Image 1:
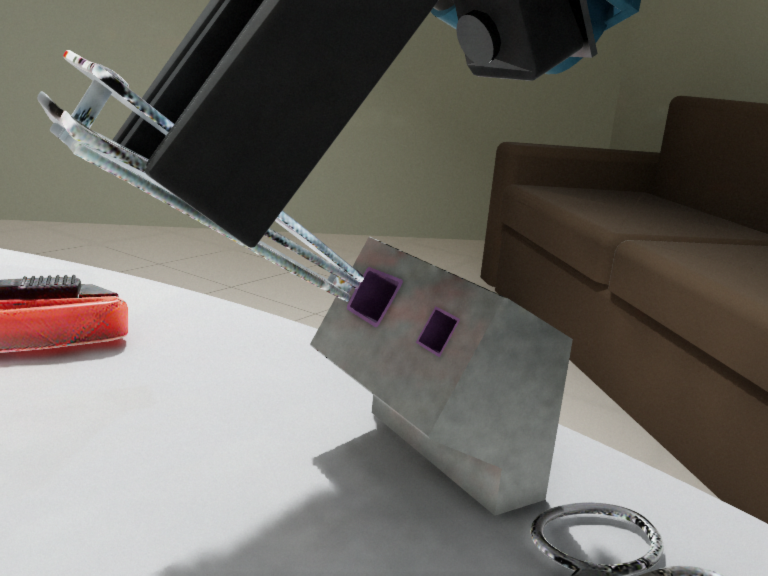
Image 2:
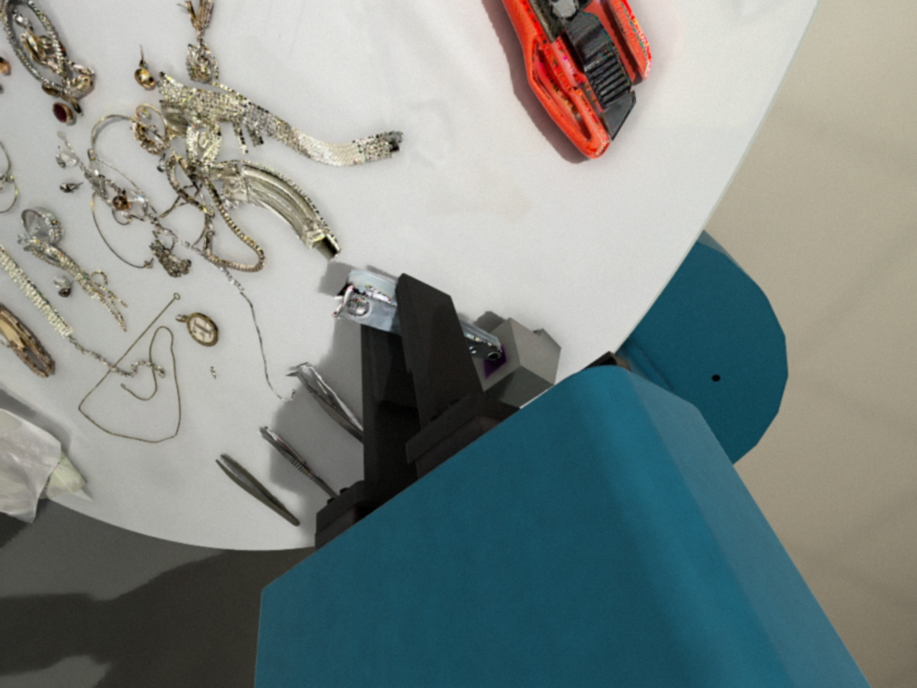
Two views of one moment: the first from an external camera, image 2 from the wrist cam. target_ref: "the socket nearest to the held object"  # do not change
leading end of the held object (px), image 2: x=498, y=352
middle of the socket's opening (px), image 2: x=494, y=361
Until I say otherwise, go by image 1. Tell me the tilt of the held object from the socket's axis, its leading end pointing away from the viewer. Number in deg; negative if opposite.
4
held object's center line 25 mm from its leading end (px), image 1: x=276, y=236
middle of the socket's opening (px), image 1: x=373, y=294
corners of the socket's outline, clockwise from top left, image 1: x=370, y=267, x=399, y=282, x=376, y=323, x=348, y=306
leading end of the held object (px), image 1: x=353, y=287
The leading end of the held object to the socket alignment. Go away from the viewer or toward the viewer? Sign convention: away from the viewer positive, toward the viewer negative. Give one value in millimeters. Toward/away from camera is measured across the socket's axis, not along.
-5
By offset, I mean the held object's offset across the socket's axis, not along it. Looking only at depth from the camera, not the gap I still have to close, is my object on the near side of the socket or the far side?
It's on the far side.
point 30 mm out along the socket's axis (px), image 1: x=270, y=238
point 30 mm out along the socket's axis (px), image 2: x=445, y=333
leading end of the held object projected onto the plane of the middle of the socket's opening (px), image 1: x=361, y=291
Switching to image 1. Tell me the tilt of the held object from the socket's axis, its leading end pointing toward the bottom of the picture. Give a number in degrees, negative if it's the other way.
4
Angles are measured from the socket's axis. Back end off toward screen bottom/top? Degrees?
Toward screen top, 4°
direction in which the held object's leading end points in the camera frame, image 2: [0.78, 0.32, 0.54]
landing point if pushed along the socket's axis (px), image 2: x=502, y=354
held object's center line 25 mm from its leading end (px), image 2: x=455, y=334
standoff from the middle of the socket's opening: 2 mm
